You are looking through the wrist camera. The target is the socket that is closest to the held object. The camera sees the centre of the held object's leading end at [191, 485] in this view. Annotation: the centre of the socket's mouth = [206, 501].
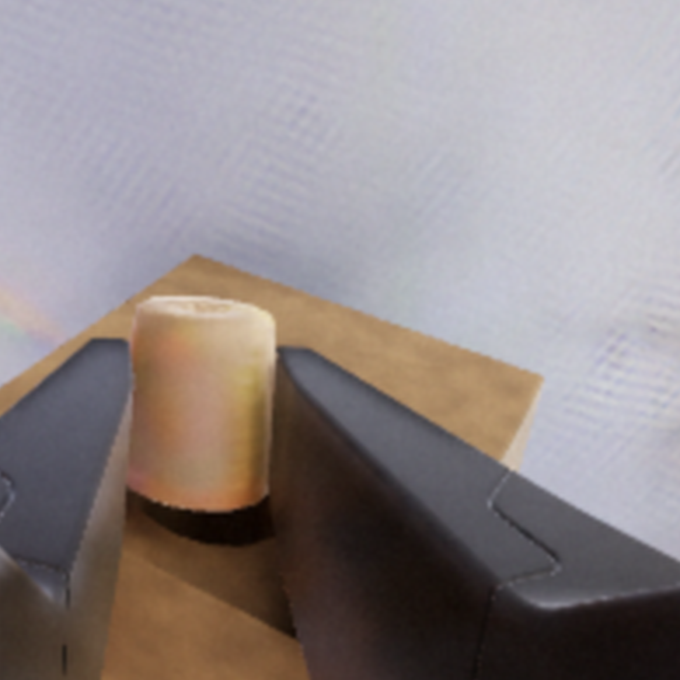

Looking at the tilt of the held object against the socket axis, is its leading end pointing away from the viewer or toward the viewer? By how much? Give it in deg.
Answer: 14° toward

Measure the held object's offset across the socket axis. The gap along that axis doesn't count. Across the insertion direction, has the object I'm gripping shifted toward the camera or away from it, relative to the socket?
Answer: It has shifted toward the camera.

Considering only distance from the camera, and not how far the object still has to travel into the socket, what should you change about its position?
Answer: Move it farther from the camera

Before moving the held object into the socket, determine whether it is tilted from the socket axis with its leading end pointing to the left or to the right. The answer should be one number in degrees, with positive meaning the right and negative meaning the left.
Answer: 3

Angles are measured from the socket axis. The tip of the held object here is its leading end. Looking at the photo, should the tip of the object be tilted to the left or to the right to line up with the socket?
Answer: To the left.

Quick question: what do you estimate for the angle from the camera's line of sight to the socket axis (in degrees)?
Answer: 50

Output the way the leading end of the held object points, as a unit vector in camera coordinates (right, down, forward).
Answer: [-0.06, 0.98, 0.17]

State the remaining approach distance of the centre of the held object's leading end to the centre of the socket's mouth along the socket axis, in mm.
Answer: 4.3 mm

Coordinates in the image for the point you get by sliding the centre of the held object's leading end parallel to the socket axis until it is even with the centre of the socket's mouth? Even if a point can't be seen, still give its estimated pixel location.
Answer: [187, 517]
